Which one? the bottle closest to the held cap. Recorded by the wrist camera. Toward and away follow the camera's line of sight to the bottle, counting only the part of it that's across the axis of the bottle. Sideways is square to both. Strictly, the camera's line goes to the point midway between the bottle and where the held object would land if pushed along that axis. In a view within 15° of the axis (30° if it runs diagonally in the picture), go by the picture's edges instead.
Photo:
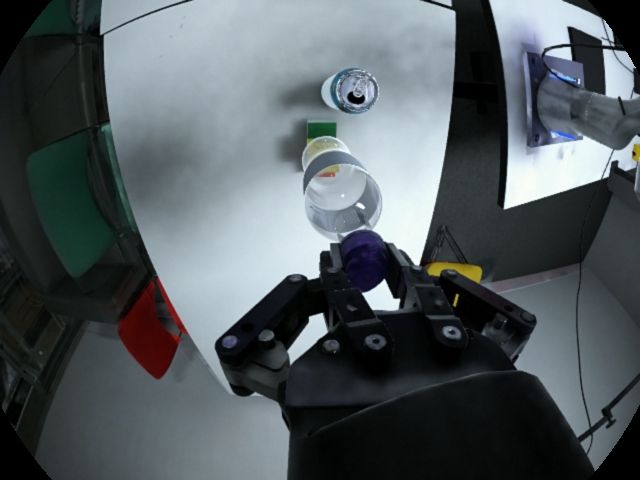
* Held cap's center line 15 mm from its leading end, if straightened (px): [366, 263]
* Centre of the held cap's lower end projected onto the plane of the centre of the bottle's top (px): [357, 237]
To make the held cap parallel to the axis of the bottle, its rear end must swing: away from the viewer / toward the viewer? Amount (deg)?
Away, 1.4°
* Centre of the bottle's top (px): [355, 237]
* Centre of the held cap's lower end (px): [361, 249]
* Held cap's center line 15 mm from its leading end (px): [365, 263]
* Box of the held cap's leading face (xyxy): [338, 229, 384, 268]
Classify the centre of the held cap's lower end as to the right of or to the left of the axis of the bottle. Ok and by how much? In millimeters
Right, 0.9 mm
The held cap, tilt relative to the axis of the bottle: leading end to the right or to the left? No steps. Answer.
Right
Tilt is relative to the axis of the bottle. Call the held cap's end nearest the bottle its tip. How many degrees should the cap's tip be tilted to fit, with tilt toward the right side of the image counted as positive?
-3.4°
